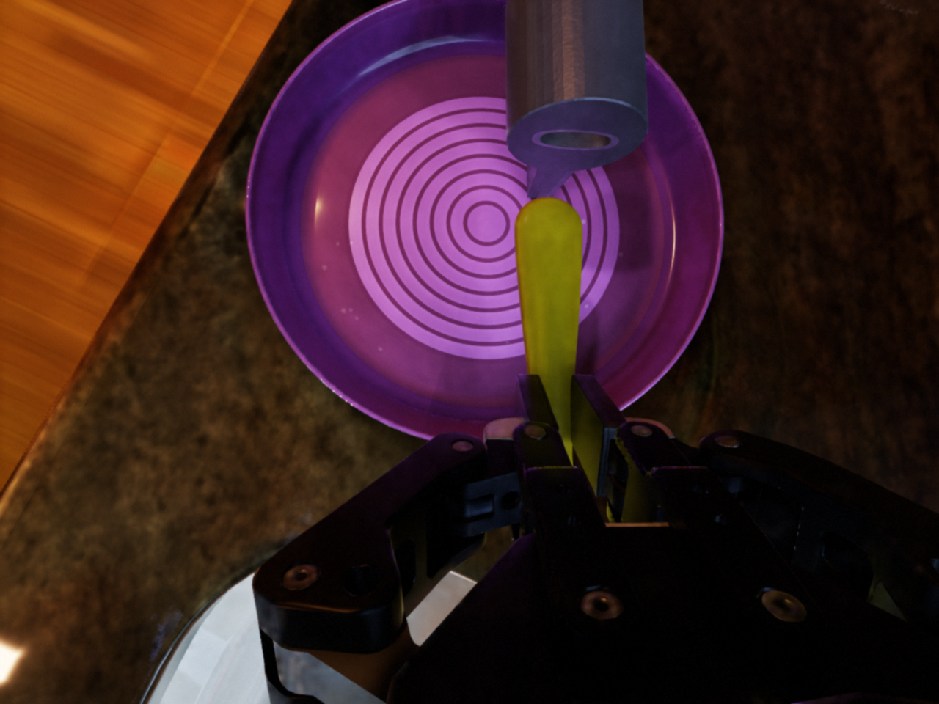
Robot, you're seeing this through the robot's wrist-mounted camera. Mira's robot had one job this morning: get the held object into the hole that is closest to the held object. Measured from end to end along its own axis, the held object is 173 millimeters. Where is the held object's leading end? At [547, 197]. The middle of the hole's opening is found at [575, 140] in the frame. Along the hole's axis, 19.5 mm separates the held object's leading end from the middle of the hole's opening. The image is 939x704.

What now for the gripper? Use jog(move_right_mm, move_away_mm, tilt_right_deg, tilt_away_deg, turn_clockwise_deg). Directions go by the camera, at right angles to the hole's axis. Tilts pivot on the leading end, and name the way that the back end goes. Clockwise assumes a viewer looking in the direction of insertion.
jog(9.6, 0.3, 1, -6, 0)

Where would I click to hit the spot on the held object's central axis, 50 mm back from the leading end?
[549, 346]

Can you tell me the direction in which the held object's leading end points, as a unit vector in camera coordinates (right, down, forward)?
[-0.01, -1.00, 0.02]

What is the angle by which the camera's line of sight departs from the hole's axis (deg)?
62 deg

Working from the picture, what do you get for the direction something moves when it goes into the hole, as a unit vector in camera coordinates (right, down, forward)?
[0.00, -0.99, 0.12]

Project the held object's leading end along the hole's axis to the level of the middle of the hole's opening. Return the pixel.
[546, 142]
